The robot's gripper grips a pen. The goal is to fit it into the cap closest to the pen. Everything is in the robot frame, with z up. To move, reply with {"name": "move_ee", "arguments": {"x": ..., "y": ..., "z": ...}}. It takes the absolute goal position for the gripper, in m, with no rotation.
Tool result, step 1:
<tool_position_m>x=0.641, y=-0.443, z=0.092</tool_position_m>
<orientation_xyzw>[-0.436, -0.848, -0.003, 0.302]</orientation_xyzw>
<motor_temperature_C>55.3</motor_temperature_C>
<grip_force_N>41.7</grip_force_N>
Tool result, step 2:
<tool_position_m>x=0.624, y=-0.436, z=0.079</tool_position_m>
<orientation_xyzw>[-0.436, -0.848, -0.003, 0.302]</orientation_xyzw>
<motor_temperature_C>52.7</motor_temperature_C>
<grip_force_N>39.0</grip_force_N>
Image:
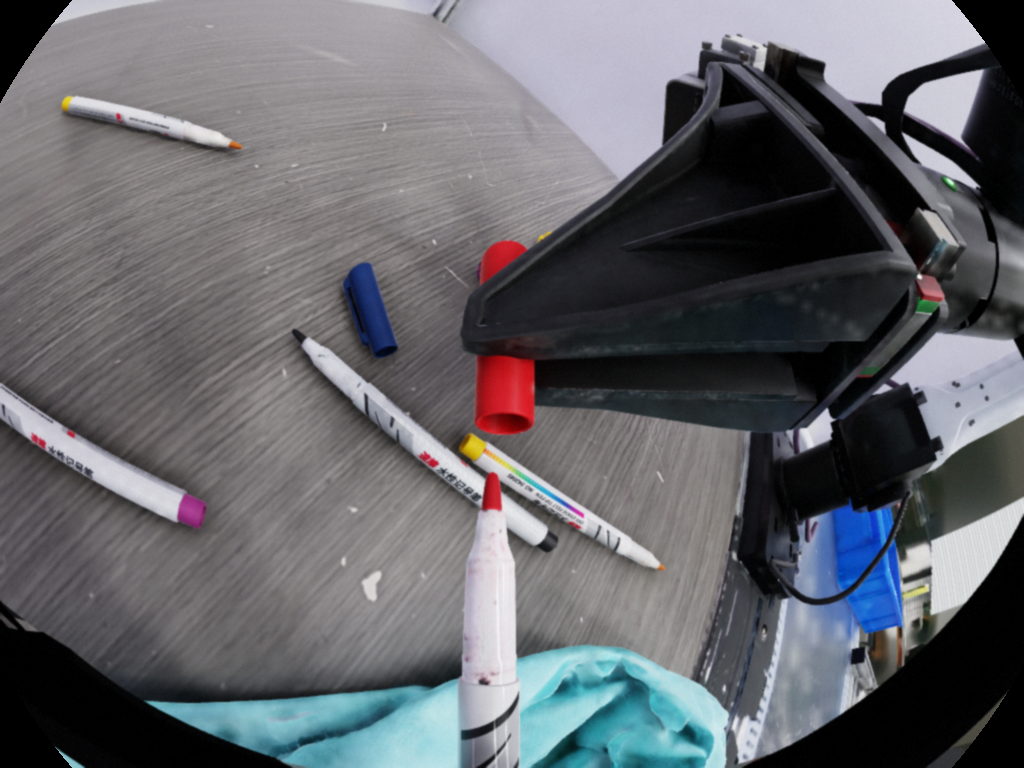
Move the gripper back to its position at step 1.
{"name": "move_ee", "arguments": {"x": 0.641, "y": -0.443, "z": 0.092}}
